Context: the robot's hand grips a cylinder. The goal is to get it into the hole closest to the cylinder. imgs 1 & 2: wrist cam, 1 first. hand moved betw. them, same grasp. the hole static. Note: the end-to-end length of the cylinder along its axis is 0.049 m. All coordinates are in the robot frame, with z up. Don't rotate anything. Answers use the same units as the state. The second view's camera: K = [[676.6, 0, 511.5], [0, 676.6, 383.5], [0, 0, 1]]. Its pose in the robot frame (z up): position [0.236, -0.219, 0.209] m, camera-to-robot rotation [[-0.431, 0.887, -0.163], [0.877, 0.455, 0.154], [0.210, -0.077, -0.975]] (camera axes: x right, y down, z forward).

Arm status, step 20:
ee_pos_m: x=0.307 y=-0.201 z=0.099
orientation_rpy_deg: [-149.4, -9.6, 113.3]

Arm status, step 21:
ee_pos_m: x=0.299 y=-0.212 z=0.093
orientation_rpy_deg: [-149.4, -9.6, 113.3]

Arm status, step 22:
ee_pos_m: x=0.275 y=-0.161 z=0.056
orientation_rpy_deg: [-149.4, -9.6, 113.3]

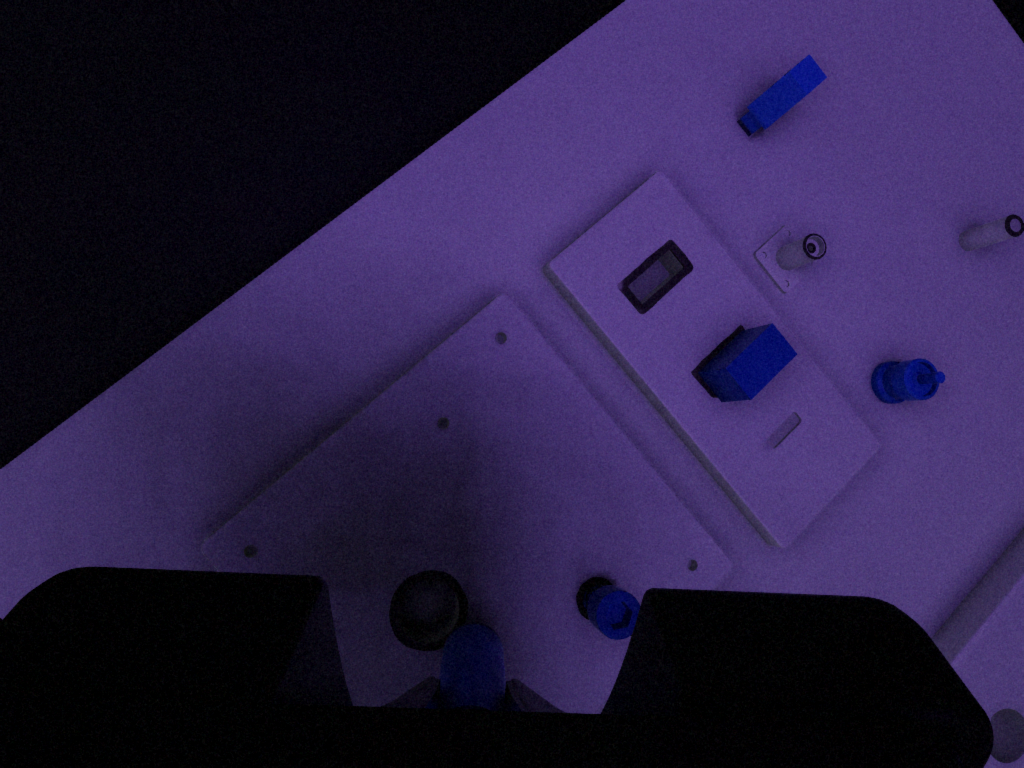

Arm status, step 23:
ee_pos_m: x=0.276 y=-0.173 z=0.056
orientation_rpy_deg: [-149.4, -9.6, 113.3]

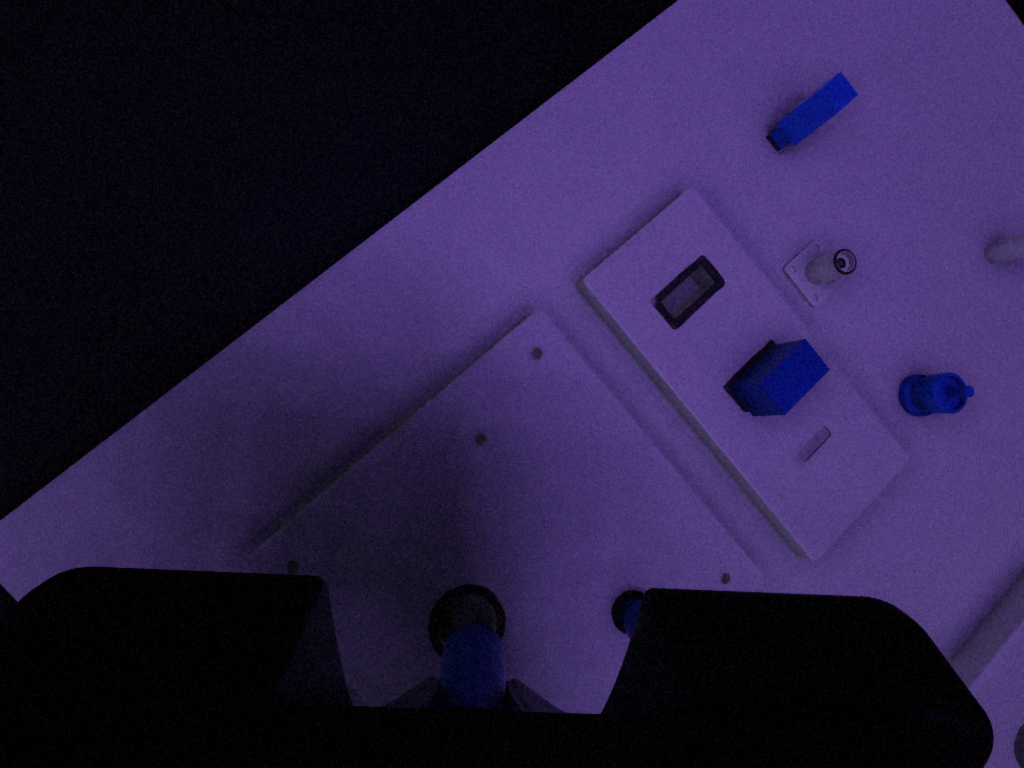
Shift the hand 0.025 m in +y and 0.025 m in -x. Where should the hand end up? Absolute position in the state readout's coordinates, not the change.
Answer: x=0.251 y=-0.148 z=0.056
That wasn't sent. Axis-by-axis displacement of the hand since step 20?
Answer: x=-0.031 y=0.028 z=-0.043
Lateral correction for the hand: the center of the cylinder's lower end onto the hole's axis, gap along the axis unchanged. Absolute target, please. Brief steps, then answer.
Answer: Now at x=0.276 y=-0.173 z=0.056
Move by x=-0.004 y=-0.003 z=0.000
x: 0.276 - 0.004 = 0.272
y: -0.173 - 0.003 = -0.176
z: 0.056 + 0.000 = 0.056
So: x=0.272 y=-0.176 z=0.056
